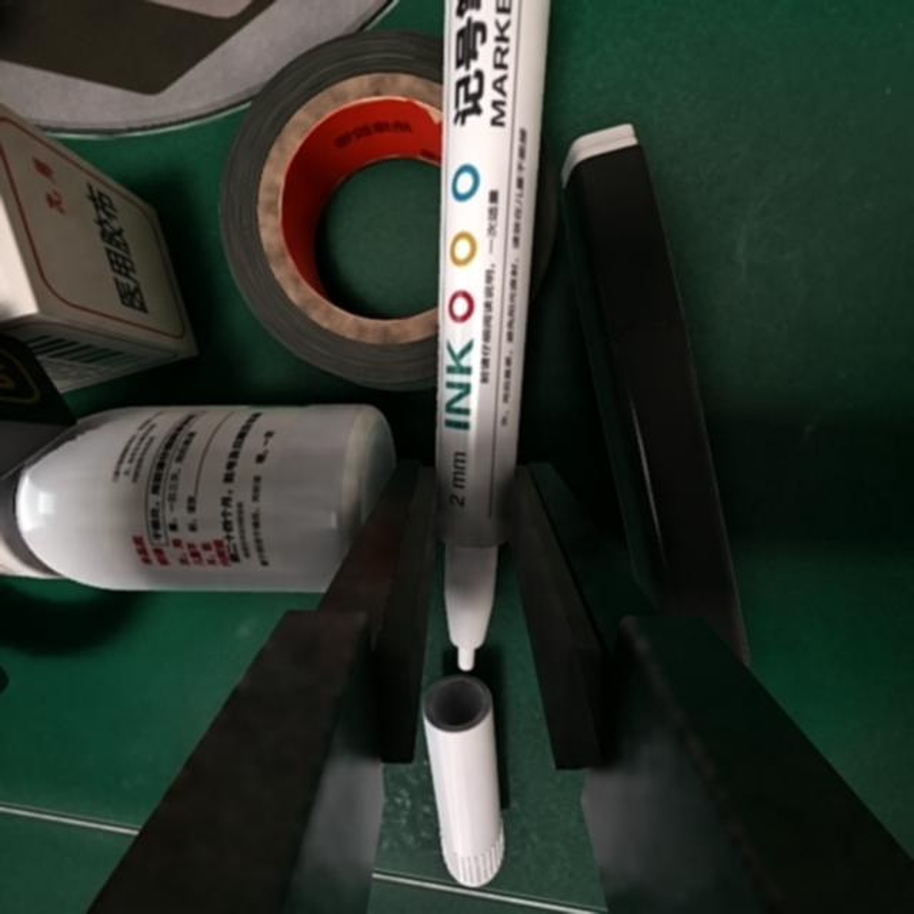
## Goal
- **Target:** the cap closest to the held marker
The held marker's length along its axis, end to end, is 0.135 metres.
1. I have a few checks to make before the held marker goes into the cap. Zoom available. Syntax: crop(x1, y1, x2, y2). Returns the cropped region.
crop(310, 520, 580, 790)
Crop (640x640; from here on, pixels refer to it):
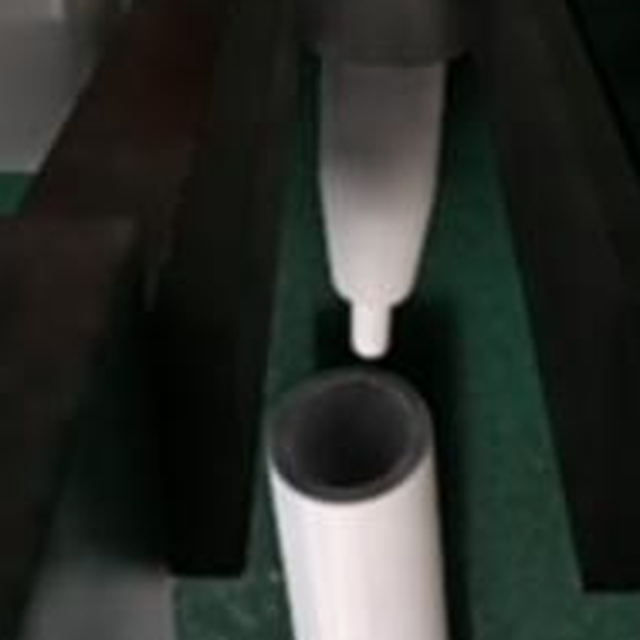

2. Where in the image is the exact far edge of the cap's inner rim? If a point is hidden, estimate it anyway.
(344, 379)

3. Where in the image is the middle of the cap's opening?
(348, 429)

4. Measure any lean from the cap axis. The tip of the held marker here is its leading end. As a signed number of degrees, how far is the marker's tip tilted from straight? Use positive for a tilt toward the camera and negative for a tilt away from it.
-2.2°

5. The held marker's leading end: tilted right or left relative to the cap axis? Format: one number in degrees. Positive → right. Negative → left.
-7.2

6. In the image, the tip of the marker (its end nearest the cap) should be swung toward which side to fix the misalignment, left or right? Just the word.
right

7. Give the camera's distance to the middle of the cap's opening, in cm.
9.6 cm

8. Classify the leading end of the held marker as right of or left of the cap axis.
Right

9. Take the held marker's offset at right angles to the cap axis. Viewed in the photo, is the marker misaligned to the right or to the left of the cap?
Right

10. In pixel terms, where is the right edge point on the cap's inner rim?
(411, 420)

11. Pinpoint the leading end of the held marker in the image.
(369, 352)

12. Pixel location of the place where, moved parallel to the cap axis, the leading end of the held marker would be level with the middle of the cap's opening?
(374, 395)

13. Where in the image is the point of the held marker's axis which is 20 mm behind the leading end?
(378, 159)

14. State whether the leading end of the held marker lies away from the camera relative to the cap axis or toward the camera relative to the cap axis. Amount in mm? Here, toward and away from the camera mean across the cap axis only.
3.3 mm away

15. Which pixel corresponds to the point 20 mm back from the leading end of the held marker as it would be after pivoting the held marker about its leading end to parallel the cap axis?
(349, 156)

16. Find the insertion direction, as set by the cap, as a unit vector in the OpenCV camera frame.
[0.09, 0.97, 0.22]

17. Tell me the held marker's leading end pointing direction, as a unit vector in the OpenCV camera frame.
[-0.03, 0.97, 0.25]
